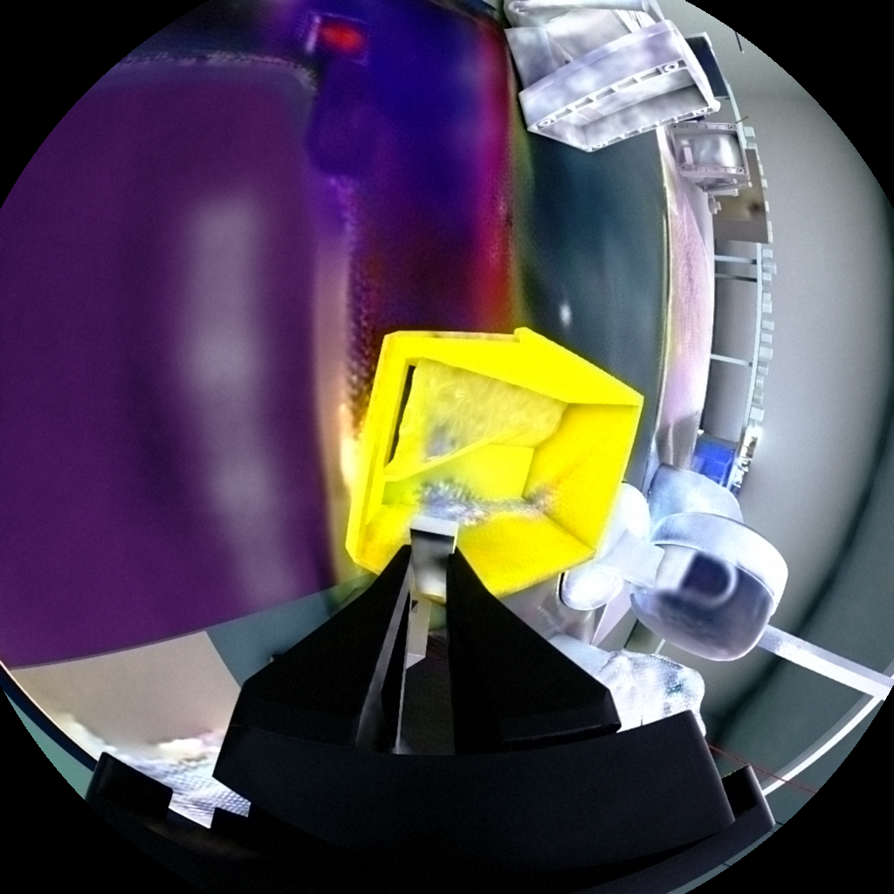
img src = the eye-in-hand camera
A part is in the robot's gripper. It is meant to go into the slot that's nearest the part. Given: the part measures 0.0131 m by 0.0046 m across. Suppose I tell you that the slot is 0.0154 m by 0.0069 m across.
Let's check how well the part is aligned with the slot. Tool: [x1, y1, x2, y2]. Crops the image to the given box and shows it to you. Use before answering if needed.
[330, 490, 510, 670]
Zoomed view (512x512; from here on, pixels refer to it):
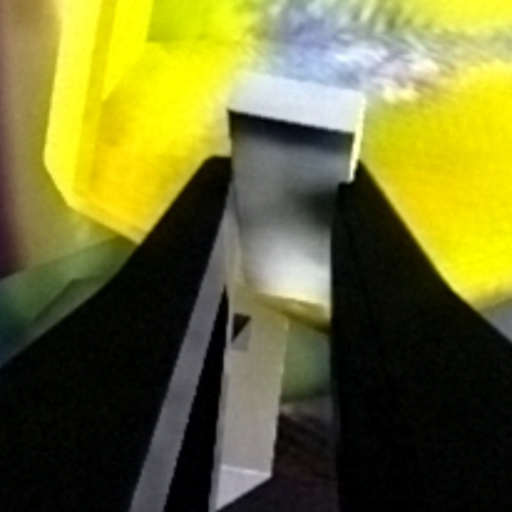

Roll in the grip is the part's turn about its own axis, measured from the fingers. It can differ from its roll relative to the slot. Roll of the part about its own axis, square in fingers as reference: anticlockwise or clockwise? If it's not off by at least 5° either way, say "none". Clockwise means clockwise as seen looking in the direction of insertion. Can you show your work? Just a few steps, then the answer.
Across its leading end, its midline runs from [246, 274] to [335, 291]
Square in the fingers, that would run from [245, 282] to [335, 284]
So it's rolled about 10° clockwise
Answer: Clockwise

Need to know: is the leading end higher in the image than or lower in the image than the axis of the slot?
Lower

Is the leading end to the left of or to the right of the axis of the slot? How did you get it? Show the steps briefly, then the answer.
Leading end at [290, 283], slot at [205, 325]
Gap along the axis ≈ 28.0 mm
Pushed straight in, it lands at [245, 339]
Its miss has a component of 40.3 px to the right
Scale that way ≈ 5.87 px/mm
Offset = 40.3 / 5.87 = 6.9 mm
Answer: Right

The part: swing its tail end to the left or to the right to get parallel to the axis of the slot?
Right

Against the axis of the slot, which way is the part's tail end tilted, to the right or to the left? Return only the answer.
Left

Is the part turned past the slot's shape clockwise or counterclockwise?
clockwise

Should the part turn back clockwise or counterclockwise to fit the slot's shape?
counterclockwise

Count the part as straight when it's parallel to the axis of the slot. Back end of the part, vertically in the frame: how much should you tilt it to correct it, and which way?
3°, up
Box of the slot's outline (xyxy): [157, 296, 252, 353]
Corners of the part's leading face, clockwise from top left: [249, 260], [337, 277], [332, 306], [243, 289]
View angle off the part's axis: 19°
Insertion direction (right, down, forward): [-0.31, 0.68, 0.67]
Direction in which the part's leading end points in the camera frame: [-0.05, 0.67, 0.74]
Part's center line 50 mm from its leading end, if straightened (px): [421, 114]
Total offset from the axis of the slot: 7.1 mm
